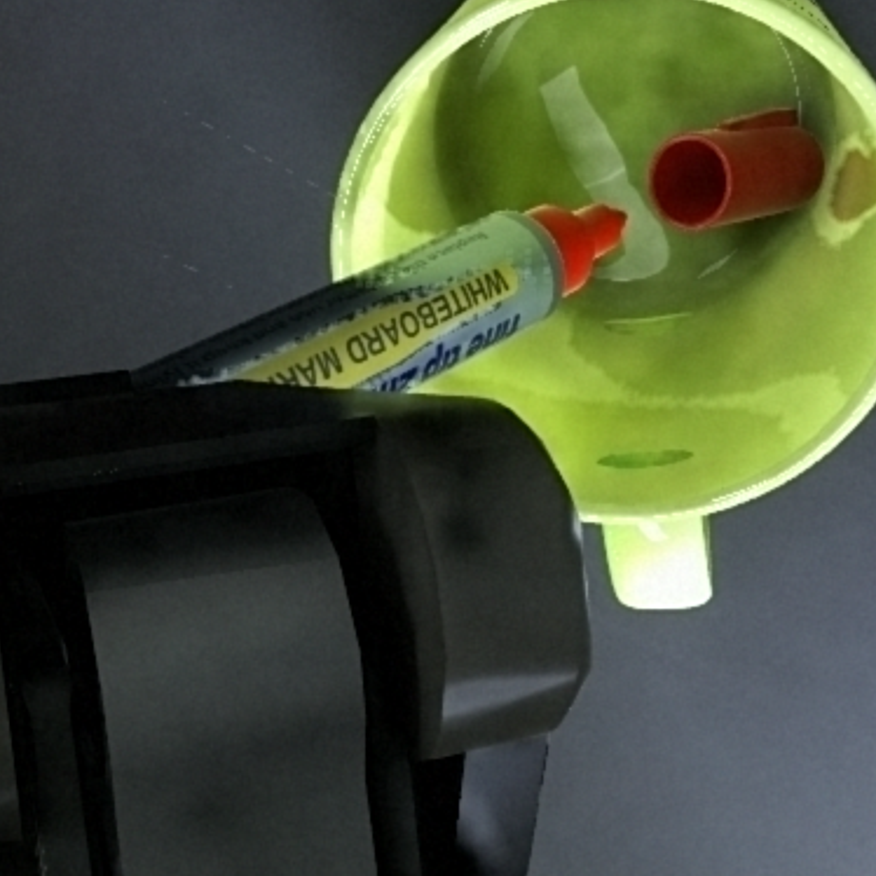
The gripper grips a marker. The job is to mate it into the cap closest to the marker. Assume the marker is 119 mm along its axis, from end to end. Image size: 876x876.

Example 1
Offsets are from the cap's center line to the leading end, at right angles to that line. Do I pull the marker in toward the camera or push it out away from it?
Push it out away from the camera, 8 mm.

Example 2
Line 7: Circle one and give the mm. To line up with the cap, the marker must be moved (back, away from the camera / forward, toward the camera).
Back, away from the camera, 8 mm

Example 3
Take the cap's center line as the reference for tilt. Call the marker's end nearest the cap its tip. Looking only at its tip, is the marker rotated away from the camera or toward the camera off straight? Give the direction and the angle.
Toward the camera, 2°

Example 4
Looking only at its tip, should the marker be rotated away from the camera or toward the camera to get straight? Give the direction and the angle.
Away from the camera, 2°

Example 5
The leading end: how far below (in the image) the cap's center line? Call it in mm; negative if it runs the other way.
4

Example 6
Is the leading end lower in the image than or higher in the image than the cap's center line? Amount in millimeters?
4 mm lower

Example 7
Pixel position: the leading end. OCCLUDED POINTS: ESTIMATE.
(624, 215)

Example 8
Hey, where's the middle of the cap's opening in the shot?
(688, 182)

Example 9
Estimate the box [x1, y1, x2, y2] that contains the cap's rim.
[653, 139, 725, 223]

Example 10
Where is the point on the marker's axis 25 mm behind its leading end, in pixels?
(526, 262)

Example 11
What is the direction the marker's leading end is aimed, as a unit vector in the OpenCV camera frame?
[0.72, -0.36, 0.59]

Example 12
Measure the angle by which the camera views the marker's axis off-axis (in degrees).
40

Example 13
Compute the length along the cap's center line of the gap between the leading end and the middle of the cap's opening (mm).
31

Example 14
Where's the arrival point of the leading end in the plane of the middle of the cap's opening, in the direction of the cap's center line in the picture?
(728, 197)
